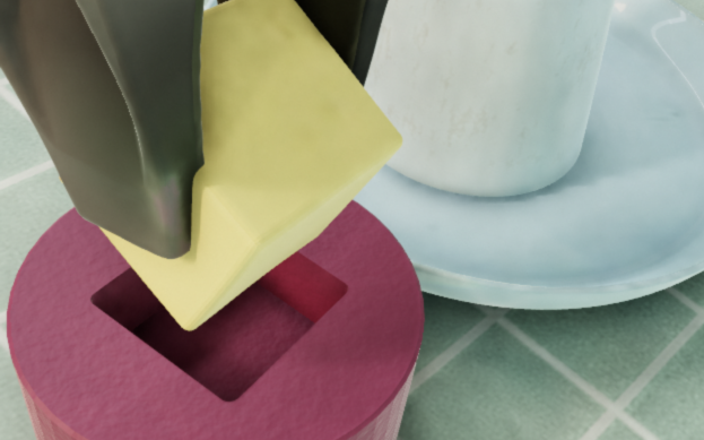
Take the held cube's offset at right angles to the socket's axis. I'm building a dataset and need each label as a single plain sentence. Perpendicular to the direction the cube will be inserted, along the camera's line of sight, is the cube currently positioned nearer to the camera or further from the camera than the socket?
It is positioned further from the camera.

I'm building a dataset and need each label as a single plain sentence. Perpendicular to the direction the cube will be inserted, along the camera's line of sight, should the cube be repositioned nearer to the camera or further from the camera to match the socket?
It should be repositioned nearer to the camera.

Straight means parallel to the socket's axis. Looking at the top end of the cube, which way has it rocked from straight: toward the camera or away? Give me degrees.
Toward the camera, 18°

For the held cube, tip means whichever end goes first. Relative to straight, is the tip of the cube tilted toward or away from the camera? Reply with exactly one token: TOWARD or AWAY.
AWAY

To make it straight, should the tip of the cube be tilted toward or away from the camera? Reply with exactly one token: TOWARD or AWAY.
TOWARD

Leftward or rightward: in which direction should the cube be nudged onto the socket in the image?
Rightward

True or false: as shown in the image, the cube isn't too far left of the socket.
False

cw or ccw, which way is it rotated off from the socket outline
cw

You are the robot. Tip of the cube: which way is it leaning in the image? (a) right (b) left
b

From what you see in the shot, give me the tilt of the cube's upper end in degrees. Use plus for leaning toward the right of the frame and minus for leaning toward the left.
17°
